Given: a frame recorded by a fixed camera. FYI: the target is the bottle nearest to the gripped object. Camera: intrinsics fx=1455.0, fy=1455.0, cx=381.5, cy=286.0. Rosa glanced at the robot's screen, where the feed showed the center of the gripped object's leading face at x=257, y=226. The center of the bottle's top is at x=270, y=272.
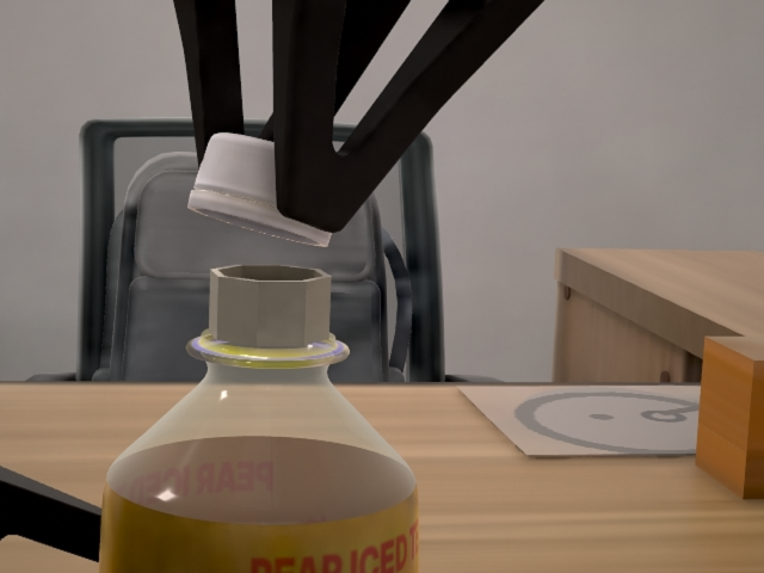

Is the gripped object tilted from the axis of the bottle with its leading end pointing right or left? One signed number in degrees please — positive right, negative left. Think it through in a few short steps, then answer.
Leading end at x=257, y=226
10 mm back along its center line: x=270, y=180
If it were straight, that would be at x=259, y=178
The difference has a component of 11.8 px right
At about 4.89 px/mm, that's 11.8 / 4.89 = 2.4 mm
Its back end leans asin(2.4 / 10) = 14° that way, so its leading end points left
=> -14
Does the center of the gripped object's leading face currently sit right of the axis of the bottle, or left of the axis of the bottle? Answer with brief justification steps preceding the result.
Leading end at x=257, y=226, bottle at x=270, y=272
Gap along the axis ≈ 7.2 mm
Pushed straight on, it lands at x=256, y=261
Its miss has a component of 14.0 px left
Scale that way ≈ 4.98 px/mm
Offset = 14.0 / 4.98 = 2.8 mm
=> left
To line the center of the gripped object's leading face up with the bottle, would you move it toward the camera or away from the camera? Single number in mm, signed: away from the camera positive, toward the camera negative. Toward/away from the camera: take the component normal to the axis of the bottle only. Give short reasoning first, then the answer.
Leading end at x=257, y=226, bottle at x=270, y=272
Gap along the axis ≈ 7.2 mm
Pushed straight on, it lands at x=256, y=261
Its miss has a component of 10.9 px away from the camera
Scale that way ≈ 0.71 px/mm
Offset = 10.9 / 0.71 = 15.4 mm
=> -15.4
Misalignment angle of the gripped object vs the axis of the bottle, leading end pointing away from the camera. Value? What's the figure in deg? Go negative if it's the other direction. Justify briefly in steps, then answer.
If it were straight, the gripped object would be seen about 83° from end-on
It's seen about 94° from end-on
Its back end leans 94 - 83 = 11° away from the camera, so its leading end points toward the camera
=> -11
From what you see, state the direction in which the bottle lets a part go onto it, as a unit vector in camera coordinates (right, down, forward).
[-0.04, 0.99, 0.15]
